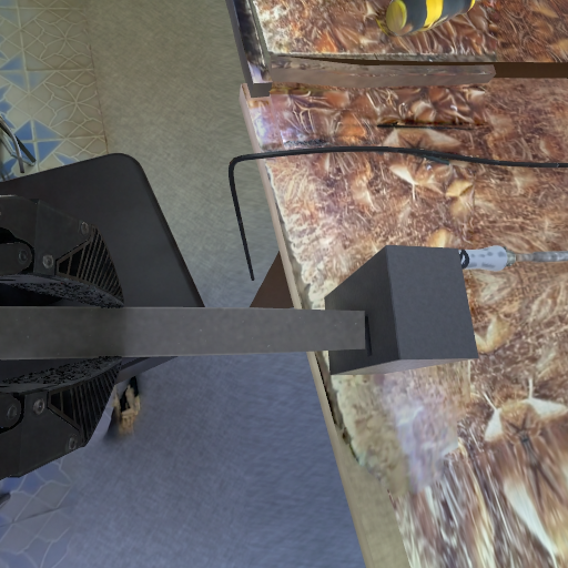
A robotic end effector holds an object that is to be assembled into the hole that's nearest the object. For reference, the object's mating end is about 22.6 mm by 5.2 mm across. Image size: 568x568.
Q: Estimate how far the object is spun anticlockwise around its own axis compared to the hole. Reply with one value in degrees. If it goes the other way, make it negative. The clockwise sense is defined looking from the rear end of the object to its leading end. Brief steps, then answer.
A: Across its leading end, its midline runs from [362, 310] to [363, 348]
Matched to the hole, that would run from [361, 311] to [365, 348]
So it's rolled about 12° clockwise
So: -12
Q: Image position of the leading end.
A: [363, 329]
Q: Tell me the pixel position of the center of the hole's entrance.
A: [367, 335]
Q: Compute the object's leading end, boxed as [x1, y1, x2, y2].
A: [360, 310, 365, 348]
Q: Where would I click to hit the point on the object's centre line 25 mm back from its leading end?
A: [321, 330]
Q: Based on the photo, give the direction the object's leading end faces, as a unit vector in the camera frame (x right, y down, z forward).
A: [0.98, 0.01, 0.21]
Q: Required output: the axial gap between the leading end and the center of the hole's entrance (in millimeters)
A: 3.1
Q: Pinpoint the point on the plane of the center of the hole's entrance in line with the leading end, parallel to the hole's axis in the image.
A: [368, 329]
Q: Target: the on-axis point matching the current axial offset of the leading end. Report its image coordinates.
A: [362, 335]
